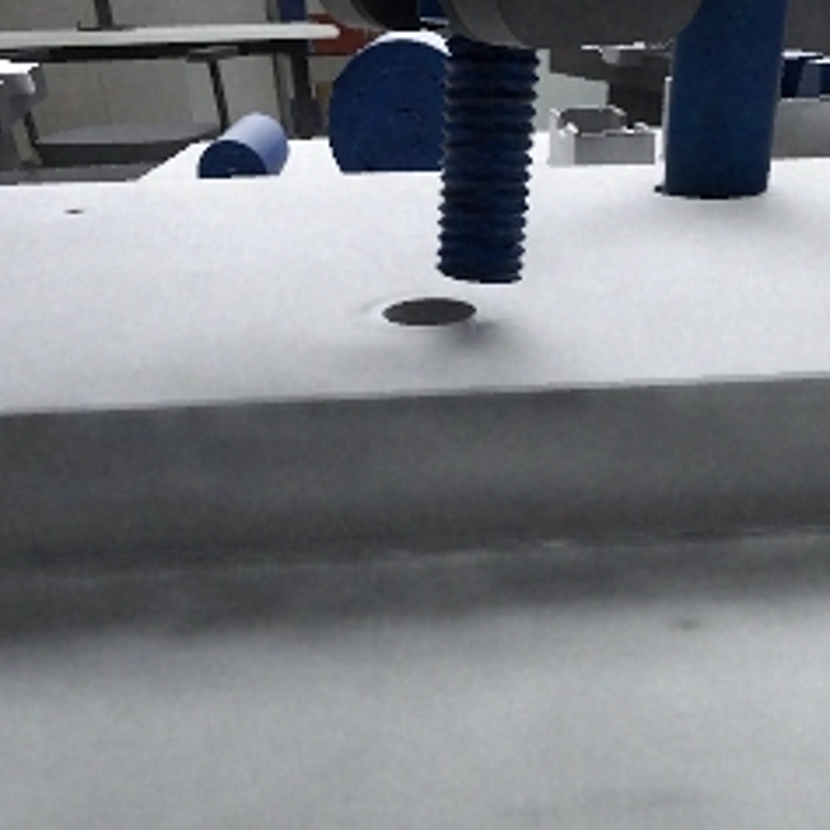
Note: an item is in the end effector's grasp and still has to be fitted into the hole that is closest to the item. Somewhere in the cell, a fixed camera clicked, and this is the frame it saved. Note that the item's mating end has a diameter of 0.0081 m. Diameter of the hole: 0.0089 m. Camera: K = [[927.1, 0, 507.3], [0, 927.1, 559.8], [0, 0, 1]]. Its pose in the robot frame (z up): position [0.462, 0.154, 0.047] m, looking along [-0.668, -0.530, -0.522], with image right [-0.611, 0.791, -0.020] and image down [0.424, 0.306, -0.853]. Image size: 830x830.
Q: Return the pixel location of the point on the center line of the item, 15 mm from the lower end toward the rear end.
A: (490, 94)
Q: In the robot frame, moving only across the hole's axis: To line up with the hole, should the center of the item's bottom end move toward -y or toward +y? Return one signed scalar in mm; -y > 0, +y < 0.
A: 5.9
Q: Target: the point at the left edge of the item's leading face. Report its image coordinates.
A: (434, 271)
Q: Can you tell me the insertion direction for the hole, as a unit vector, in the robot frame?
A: [0.00, 0.00, -1.00]
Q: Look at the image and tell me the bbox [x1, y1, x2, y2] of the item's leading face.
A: [435, 265, 523, 284]
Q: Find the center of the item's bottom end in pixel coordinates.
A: (479, 274)
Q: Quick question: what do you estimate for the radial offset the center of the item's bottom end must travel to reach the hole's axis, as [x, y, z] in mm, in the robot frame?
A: [0.8, -5.9, 0.0]
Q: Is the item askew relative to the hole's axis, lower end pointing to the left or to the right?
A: left
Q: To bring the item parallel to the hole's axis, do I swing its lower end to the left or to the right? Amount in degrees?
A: right, 6°
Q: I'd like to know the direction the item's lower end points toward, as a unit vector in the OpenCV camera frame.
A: [-0.08, 0.88, 0.47]
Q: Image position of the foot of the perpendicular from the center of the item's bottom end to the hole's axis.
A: (425, 267)
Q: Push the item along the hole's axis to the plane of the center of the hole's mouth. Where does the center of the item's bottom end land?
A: (480, 318)
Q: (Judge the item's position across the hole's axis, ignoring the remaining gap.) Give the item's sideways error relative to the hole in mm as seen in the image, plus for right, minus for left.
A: +5.0 mm
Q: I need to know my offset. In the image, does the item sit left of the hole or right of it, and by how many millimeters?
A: Right of it, 5.0 mm
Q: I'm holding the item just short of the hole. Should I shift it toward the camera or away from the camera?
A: I should shift it away from the camera.
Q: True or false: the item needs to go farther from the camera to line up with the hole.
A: True
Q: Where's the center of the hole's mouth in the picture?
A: (428, 310)
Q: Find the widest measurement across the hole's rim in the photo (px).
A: 92 px
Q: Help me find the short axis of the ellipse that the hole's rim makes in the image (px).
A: 27 px
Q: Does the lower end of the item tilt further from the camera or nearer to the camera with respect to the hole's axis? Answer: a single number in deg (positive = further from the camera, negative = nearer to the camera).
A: -3
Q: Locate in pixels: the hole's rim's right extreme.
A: (474, 308)
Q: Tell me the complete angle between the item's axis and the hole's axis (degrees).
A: 7°
